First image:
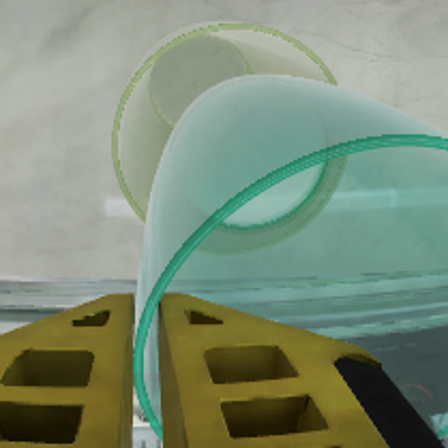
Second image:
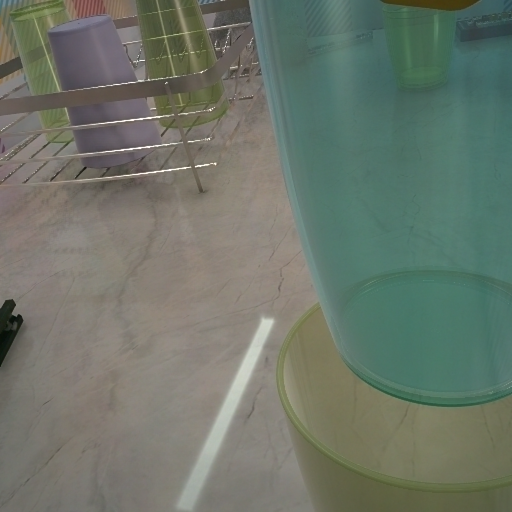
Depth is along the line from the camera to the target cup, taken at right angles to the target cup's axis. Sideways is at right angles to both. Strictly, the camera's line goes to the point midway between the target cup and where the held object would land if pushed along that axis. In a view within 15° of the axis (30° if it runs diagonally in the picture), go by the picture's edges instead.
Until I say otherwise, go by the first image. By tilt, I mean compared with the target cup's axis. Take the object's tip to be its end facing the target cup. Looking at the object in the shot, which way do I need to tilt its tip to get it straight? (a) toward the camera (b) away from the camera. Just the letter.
b
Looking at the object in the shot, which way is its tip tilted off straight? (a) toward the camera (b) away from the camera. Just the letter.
a
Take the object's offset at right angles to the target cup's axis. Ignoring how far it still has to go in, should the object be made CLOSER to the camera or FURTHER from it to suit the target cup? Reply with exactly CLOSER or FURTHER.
CLOSER
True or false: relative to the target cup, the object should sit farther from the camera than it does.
False
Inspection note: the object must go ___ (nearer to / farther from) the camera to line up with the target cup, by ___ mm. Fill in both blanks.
Nearer to, 3.8 mm
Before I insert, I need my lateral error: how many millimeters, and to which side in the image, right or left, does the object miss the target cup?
3.2 mm, right
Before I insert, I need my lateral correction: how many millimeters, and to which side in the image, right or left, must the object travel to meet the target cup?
3.2 mm, left
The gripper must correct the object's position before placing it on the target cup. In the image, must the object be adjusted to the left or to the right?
To the left
